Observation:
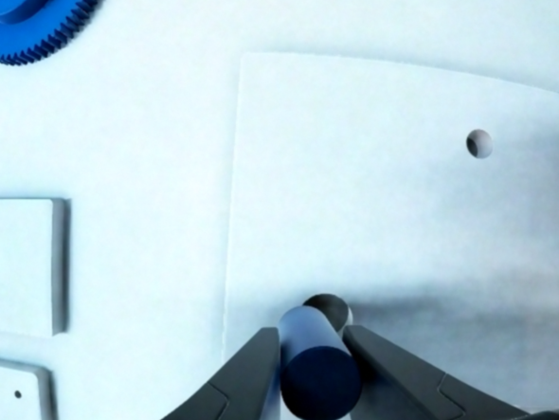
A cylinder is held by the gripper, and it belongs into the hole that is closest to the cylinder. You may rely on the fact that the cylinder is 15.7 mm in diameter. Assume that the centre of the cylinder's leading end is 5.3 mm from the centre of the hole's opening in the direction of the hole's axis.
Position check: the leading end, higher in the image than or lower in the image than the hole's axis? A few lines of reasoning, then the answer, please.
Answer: Leading end at (303, 332), hole at (324, 321)
Gap along the axis ≈ 5.3 mm
Pushed straight in, it lands at (303, 327)
Its miss has a component of 6.8 px down in the image
Scale that way ≈ 3.21 px/mm
Offset = 6.8 / 3.21 = 2.1 mm
Answer: Lower
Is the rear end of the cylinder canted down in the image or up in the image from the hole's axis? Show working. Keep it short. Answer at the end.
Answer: Leading end at (303, 332)
30 mm back along its center line: (313, 359)
If it were straight, that would be at (301, 364)
The difference has a component of 4.9 px up in the image
At about 4.14 px/mm, that's 4.9 / 4.14 = 1.2 mm
Its rear end leans asin(1.2 / 30) = 2° that way, so its leading end points down in the image
Answer: Up
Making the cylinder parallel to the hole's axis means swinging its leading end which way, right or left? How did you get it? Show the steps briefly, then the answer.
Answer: Leading end at (303, 332)
30 mm back along its center line: (313, 359)
If it were straight, that would be at (301, 364)
The difference has a component of 11.0 px right
At about 4.36 px/mm, that's 11.0 / 4.36 = 2.5 mm
Its rear end leans asin(2.5 / 30) = 5° that way, so its leading end points left
Answer: Right
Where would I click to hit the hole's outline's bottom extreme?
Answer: (323, 348)
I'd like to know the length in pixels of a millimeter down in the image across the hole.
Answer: 3.2
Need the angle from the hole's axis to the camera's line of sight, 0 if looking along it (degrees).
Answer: 13
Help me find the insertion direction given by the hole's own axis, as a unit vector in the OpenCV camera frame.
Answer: [0.12, -0.16, 0.98]
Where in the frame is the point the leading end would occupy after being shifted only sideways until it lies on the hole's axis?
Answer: (325, 325)
